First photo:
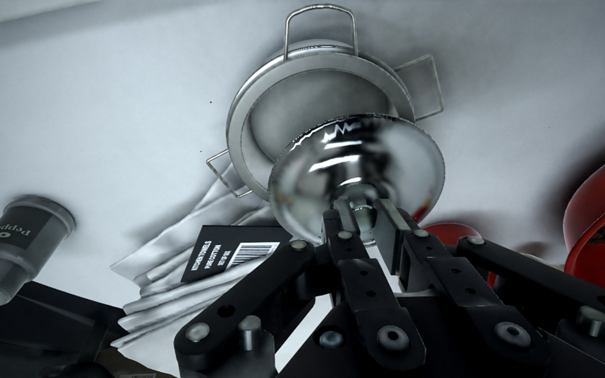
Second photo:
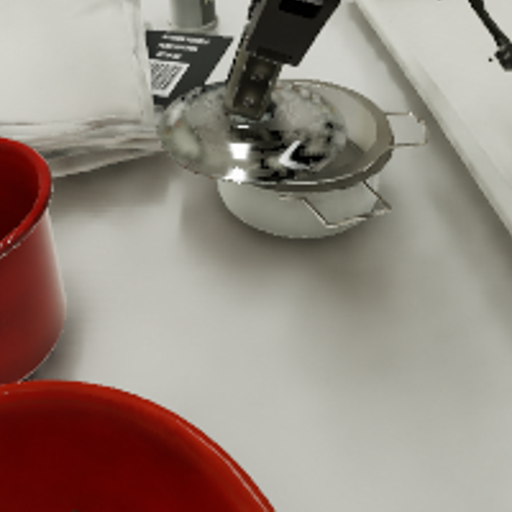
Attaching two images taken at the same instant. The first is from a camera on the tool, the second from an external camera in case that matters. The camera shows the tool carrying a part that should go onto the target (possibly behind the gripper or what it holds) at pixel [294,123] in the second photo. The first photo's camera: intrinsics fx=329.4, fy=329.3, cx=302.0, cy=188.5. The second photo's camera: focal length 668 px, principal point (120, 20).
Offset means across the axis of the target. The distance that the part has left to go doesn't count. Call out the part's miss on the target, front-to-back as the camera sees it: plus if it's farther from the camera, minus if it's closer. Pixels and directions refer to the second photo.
-17 mm
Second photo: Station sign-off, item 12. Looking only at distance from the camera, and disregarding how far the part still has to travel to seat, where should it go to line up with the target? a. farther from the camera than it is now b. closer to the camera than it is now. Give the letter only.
a
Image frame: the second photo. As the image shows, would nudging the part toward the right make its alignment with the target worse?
No
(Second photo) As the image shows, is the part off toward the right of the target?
No
